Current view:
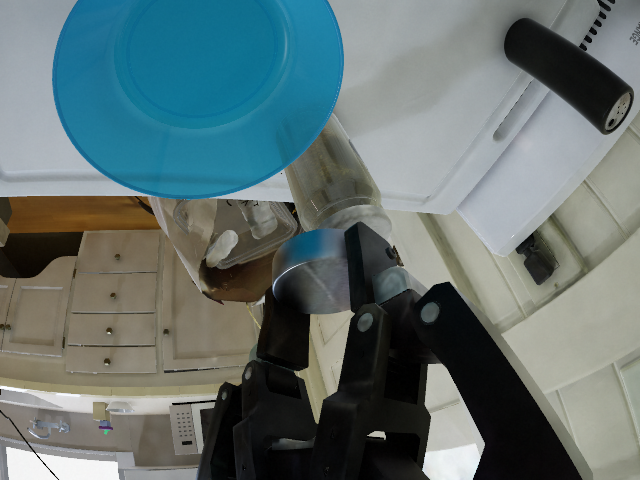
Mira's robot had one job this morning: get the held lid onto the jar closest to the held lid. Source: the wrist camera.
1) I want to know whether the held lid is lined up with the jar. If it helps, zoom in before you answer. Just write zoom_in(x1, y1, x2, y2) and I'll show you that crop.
zoom_in(190, 110, 430, 350)
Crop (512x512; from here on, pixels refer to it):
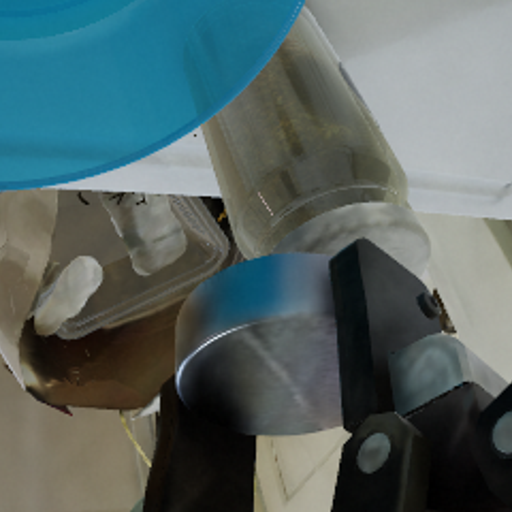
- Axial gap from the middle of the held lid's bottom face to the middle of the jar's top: 8 mm
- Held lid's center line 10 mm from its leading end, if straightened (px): (301, 368)
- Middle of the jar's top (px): (351, 281)

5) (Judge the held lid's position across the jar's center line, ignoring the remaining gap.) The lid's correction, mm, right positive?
16 mm

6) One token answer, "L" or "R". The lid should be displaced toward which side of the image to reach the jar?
R
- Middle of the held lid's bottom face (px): (287, 325)

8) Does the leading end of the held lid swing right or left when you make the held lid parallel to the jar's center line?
Left
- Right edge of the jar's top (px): (433, 250)
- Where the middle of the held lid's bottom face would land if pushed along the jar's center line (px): (276, 294)
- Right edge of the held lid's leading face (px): (395, 300)
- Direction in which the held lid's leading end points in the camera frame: [-0.08, -0.76, 0.65]

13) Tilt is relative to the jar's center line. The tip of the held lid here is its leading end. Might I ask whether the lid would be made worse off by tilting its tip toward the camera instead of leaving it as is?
No

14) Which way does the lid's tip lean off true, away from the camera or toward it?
Away

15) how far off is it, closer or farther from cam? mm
closer, 6 mm
